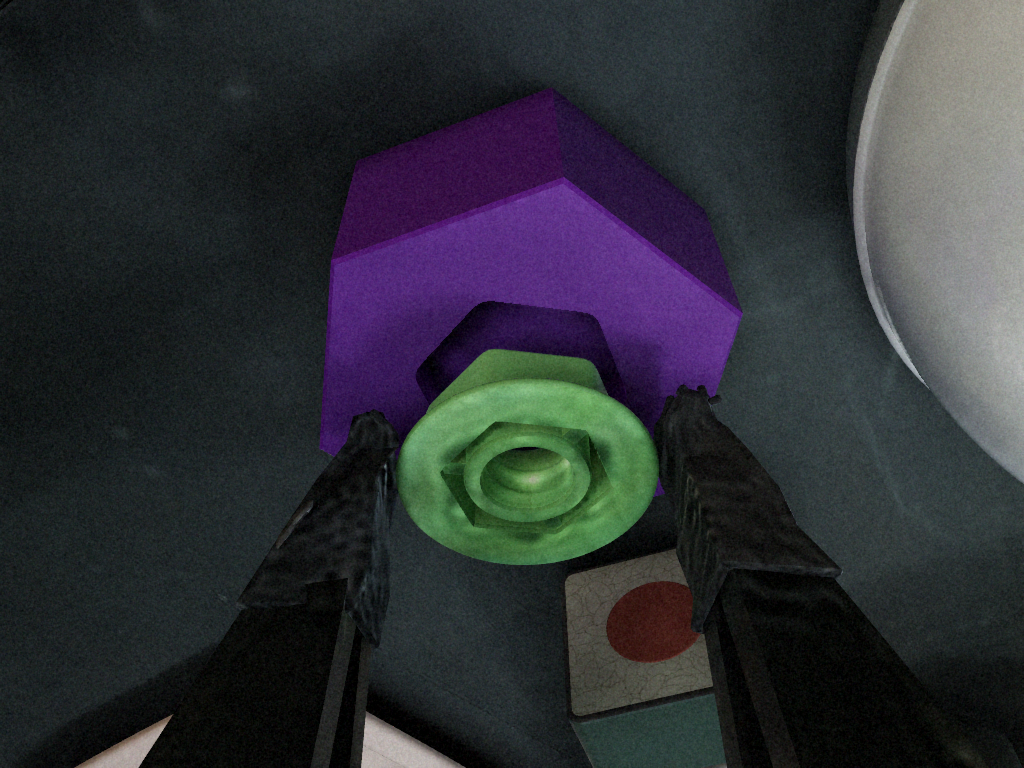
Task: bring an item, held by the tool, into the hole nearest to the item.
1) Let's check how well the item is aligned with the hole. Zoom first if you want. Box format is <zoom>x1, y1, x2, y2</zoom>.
<zoom>360, 220, 740, 600</zoom>
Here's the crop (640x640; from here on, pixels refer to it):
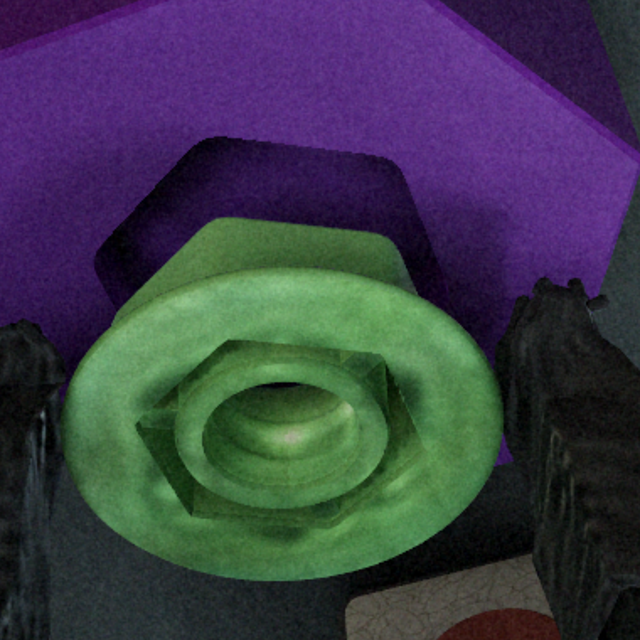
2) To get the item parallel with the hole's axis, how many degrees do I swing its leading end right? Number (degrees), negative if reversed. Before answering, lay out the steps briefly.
Leading end at (277, 331)
10 mm back along its center line: (281, 417)
If it were straight, that would be at (280, 409)
The difference has a component of 0.4 px right
At about 12.69 px/mm, that's 0.4 / 12.69 = 0.0 mm
Its tail end leans asin(0.0 / 10) = 0° that way
=> 0
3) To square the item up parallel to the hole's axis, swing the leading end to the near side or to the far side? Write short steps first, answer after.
Leading end at (277, 331)
10 mm back along its center line: (281, 417)
If it were straight, that would be at (280, 409)
The difference has a component of 8.8 px to the far side
At about 9.64 px/mm, that's 8.8 / 9.64 = 0.9 mm
Its tail end leans asin(0.9 / 10) = 5° that way, so its leading end points to the near side
=> Far side
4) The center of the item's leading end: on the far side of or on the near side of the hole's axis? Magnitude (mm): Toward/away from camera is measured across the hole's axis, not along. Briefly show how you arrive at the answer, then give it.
Leading end at (277, 331), hole at (272, 280)
Gap along the axis ≈ 3.1 mm
Pushed straight in, it lands at (276, 308)
Its miss has a component of 28.1 px to the far side
Scale that way ≈ 9.5 px/mm
Offset = 28.1 / 9.5 = 3.0 mm
=> Far side, 3.0 mm
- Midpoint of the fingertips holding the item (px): (282, 312)
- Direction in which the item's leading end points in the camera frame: [-0.02, -0.66, 0.75]
